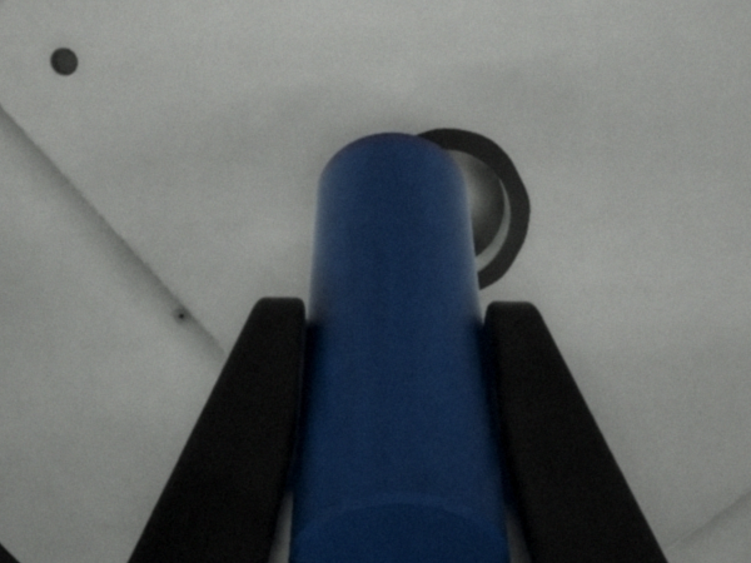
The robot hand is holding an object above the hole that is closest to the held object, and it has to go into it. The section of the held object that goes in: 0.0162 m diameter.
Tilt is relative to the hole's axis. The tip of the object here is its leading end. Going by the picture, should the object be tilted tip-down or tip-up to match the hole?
tip-down
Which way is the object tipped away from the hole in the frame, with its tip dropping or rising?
rising
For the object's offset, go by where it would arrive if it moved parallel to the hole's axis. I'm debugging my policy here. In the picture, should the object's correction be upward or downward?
Downward
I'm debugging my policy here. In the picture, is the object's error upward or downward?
Upward
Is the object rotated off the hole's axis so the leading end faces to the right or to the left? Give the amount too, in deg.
0°
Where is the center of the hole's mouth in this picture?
(443, 216)
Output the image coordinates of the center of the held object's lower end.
(392, 195)
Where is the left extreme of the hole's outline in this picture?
(375, 217)
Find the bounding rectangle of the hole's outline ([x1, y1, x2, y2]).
[375, 149, 510, 281]
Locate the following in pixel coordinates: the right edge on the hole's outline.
(511, 216)
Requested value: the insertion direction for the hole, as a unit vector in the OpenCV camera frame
[-0.01, -0.25, 0.97]
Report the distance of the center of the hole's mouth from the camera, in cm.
14.2 cm
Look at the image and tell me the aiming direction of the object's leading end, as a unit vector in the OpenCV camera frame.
[-0.01, -0.62, 0.79]
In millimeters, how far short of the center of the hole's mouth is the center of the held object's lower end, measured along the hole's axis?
Can't tell exactly when looking along the axis: about 17 to 32 mm. A side view would settle it.
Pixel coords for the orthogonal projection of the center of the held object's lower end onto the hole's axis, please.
(453, 252)
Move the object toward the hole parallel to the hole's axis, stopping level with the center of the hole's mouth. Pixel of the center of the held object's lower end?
(390, 168)
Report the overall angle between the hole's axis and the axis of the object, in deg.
23
